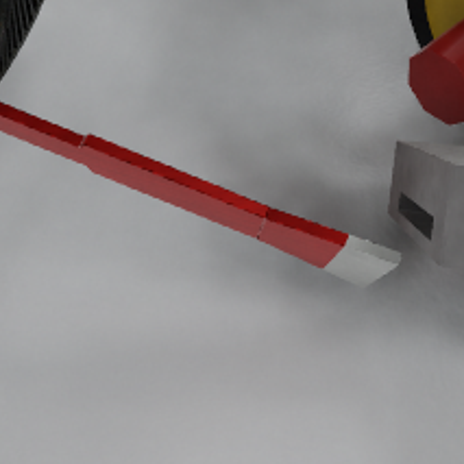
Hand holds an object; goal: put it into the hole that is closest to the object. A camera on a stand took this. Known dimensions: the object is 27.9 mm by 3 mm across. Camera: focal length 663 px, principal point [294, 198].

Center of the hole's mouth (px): [414, 213]
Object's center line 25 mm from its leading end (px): [283, 232]
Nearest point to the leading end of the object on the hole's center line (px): [401, 212]
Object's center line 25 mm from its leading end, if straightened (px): [275, 264]

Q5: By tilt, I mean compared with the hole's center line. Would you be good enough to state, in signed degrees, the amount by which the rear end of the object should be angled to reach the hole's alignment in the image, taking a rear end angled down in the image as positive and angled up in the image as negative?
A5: +18°

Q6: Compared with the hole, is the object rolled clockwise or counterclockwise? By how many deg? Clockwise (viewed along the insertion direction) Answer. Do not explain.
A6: 29° counterclockwise

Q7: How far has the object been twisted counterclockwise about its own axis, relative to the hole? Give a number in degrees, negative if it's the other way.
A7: 29

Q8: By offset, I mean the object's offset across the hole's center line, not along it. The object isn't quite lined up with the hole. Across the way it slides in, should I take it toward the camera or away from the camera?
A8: toward

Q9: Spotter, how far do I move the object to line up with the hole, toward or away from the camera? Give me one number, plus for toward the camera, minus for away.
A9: +15.1 mm

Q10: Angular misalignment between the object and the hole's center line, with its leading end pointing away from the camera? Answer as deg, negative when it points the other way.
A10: -1
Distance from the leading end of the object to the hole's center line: 2.03 cm
